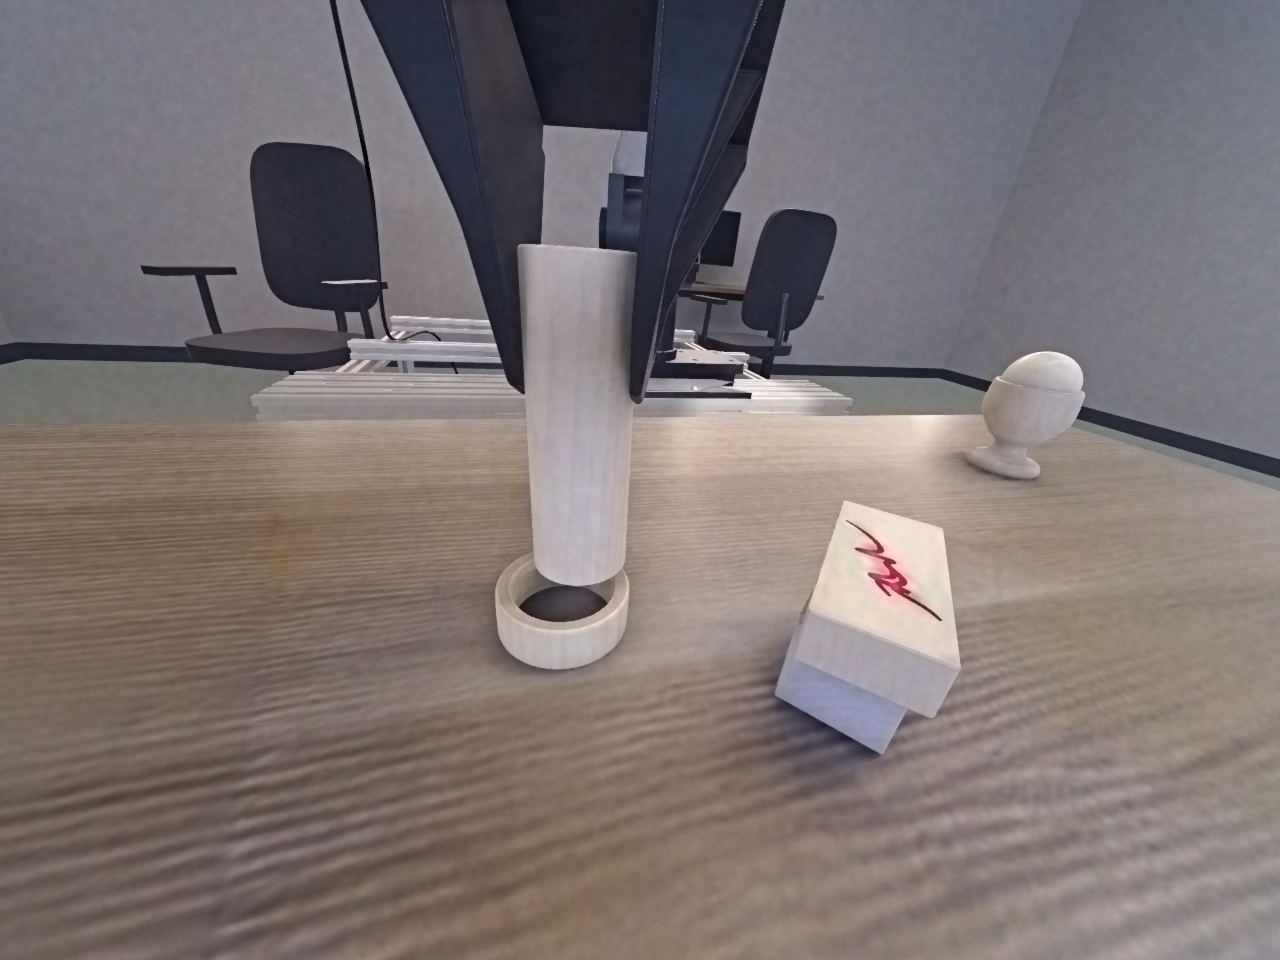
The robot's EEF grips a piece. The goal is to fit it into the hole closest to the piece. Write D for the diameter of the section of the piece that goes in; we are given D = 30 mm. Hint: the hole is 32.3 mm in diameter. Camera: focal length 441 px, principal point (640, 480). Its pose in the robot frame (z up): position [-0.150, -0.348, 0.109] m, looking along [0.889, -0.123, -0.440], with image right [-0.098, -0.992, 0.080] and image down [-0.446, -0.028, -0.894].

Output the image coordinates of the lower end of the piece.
(580, 556)

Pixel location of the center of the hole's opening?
(564, 582)

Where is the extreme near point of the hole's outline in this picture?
(562, 621)

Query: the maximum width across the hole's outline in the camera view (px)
107

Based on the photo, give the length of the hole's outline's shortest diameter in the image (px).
68

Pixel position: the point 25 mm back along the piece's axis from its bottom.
(580, 490)

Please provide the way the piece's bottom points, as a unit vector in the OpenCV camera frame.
[-0.06, 0.90, 0.43]

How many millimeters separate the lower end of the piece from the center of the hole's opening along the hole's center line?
4.3 mm

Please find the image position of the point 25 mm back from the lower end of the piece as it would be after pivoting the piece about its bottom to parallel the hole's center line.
(581, 490)

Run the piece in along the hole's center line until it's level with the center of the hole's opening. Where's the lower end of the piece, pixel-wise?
(580, 567)

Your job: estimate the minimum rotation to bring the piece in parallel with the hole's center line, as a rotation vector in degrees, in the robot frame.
[1, -1, 0]

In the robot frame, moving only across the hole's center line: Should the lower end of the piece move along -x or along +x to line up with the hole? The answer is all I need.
-x

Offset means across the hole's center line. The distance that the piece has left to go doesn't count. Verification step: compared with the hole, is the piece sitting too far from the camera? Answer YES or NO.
YES

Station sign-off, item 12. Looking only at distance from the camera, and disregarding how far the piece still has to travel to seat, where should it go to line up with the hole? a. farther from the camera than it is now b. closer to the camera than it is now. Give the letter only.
b

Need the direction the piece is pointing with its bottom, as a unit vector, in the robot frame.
[-0.01, -0.02, -1.00]

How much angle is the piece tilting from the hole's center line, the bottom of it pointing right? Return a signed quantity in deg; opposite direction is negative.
1.0

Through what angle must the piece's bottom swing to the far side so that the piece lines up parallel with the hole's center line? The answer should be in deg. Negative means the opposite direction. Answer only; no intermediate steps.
0.7

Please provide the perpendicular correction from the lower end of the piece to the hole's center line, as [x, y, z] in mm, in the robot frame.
[-8.1, 4.9, 0.0]

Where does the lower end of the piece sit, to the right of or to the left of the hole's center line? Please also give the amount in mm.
5.1 mm right
